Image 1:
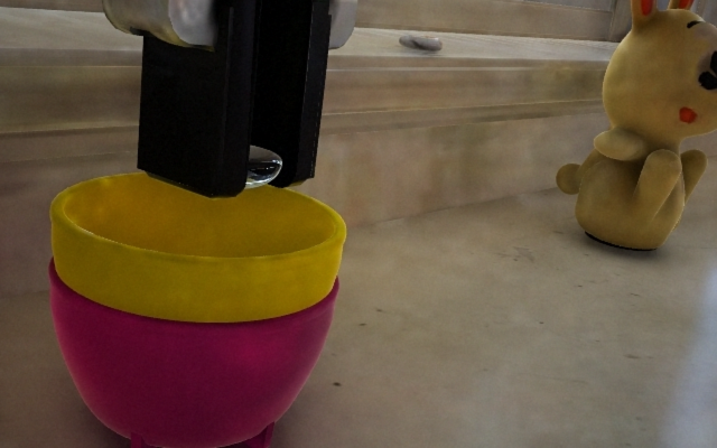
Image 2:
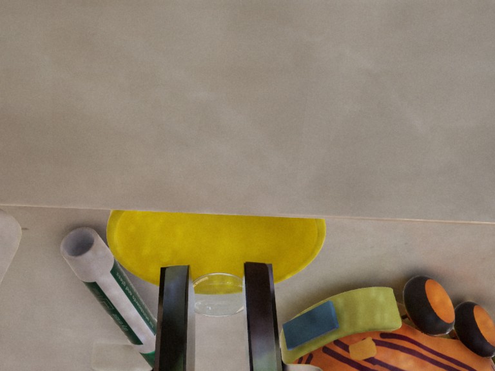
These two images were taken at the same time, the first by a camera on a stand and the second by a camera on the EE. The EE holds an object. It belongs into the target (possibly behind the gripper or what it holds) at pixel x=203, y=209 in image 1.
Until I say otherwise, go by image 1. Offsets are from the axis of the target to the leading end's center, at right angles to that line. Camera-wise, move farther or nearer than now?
Farther

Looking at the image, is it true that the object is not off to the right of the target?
No
